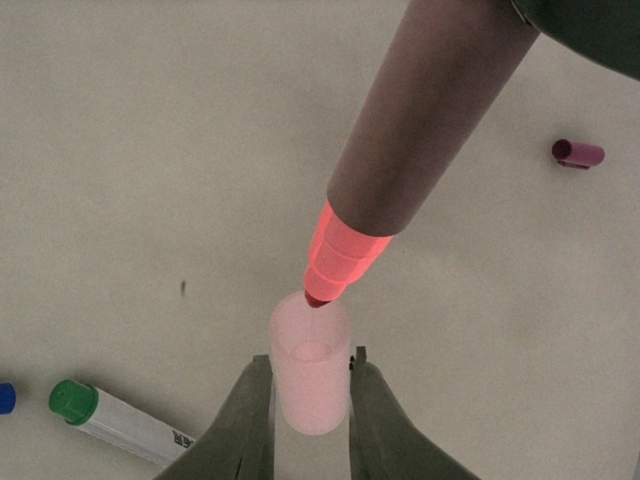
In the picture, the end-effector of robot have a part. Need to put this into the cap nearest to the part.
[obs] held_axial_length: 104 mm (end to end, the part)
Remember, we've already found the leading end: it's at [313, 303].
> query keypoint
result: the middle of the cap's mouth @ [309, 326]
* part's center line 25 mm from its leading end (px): [368, 206]
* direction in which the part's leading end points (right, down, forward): [-0.28, 0.55, 0.79]
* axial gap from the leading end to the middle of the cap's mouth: 3.8 mm
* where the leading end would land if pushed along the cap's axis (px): [313, 313]

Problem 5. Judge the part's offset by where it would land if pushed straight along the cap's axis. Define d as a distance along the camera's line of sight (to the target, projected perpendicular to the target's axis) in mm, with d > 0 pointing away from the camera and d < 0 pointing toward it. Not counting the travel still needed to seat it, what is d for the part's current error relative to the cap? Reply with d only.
2.1

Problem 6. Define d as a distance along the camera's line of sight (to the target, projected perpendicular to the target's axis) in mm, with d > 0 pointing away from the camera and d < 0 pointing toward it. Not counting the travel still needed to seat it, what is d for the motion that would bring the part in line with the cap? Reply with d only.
-2.1

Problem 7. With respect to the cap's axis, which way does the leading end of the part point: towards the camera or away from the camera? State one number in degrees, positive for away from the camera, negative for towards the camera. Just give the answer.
-4.8

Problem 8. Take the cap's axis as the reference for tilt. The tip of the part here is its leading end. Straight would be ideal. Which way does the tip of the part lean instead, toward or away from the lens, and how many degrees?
Toward the lens, 4.8°

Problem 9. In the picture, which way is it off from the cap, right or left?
right

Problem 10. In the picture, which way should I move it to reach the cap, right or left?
left

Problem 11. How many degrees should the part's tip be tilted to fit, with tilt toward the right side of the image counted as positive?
17.3°
